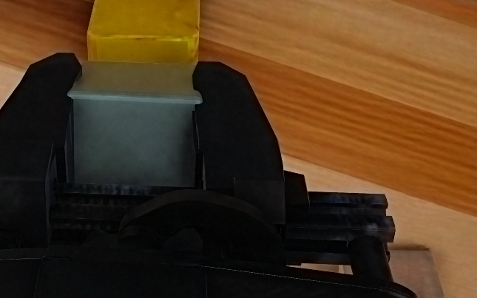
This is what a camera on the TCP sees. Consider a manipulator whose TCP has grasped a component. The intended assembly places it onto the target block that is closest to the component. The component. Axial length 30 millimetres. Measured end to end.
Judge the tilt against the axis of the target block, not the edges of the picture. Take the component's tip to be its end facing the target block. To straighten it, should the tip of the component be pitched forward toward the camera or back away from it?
The tip should be pitched forward toward the camera.
